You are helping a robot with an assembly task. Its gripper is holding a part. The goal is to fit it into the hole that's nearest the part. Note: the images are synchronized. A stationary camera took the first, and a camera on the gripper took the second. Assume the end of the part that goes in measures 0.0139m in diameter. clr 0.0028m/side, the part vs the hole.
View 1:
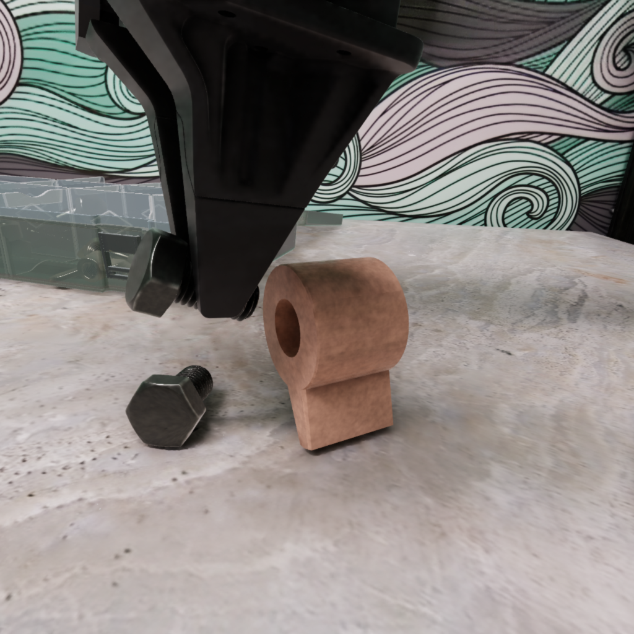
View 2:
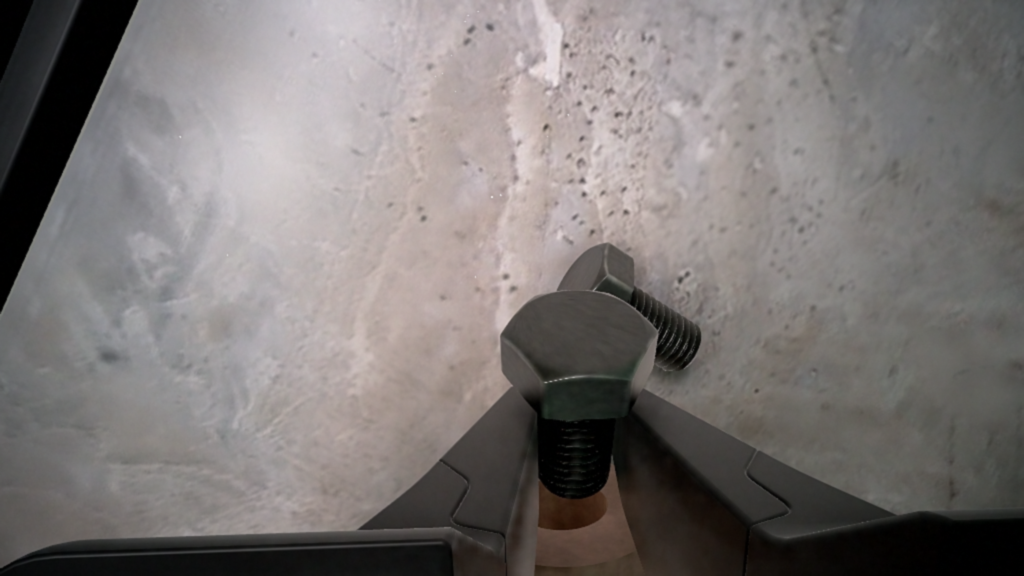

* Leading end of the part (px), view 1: (249,301)
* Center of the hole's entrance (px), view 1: (286,328)
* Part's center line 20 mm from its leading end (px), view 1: (187,282)
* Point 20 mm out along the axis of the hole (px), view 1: (227,337)
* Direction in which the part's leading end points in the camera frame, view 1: [0.79, 0.25, 0.56]
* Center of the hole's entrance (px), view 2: (559,502)
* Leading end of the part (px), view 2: (573,471)
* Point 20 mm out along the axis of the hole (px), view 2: (558,410)
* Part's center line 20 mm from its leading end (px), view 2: (577,392)
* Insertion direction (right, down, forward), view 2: [0.03, 0.98, 0.19]
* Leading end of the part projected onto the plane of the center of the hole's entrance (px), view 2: (573,531)
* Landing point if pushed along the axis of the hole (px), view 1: (285,296)
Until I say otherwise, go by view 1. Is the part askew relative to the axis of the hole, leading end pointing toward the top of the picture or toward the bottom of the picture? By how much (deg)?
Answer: 22 deg down
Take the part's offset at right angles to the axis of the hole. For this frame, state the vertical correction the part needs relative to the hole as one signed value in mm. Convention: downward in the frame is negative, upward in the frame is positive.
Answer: -10.1 mm
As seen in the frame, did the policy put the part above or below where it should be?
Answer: Above
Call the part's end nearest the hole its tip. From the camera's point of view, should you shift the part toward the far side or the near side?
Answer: The far side
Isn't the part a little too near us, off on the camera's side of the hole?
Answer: Yes
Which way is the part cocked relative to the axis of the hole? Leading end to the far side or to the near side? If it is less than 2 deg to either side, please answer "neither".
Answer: Far side
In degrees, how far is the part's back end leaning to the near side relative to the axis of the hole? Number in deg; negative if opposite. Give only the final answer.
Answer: 9
